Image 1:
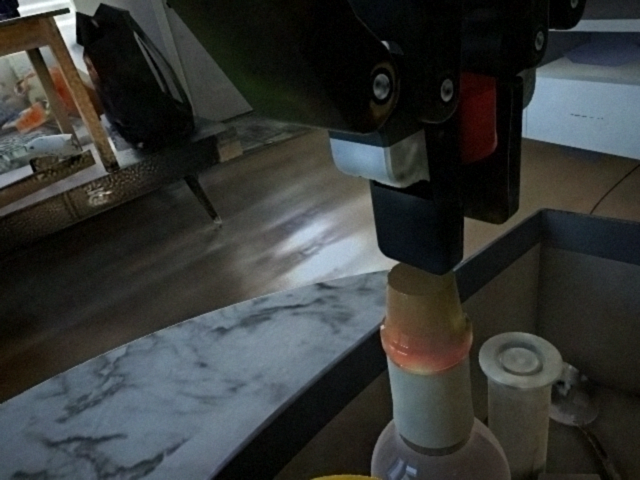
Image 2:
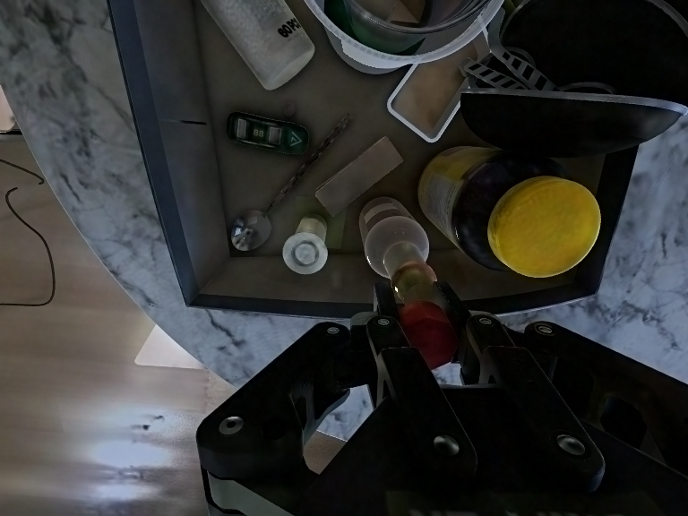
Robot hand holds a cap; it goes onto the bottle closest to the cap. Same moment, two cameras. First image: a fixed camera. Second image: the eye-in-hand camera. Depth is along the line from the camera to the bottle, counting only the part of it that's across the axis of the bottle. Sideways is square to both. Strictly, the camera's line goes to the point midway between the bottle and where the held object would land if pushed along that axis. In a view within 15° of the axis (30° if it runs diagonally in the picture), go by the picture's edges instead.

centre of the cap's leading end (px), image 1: (445, 147)
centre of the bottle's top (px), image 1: (420, 275)
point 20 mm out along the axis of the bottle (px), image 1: (414, 210)
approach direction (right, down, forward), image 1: [0.17, 0.85, 0.49]
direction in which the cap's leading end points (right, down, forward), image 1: [0.17, 0.85, 0.50]
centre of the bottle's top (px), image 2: (421, 298)
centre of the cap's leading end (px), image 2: (419, 325)
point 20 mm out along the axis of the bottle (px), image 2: (430, 318)
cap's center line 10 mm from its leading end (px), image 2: (425, 338)
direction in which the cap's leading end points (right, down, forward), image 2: [-0.01, -0.32, 0.95]
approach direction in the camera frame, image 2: [-0.01, -0.34, 0.94]
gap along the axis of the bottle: 34.4 mm
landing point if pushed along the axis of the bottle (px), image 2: (405, 291)
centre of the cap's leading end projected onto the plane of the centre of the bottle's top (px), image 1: (451, 264)

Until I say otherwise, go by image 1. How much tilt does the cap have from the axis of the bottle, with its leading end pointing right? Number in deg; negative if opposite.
-1

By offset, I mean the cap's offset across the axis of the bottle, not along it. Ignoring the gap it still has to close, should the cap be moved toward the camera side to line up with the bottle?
Yes

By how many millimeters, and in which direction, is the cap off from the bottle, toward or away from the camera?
4.2 mm away from the camera

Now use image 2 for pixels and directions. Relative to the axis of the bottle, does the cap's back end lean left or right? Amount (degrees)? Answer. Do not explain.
0 deg

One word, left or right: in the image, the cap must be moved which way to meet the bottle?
right
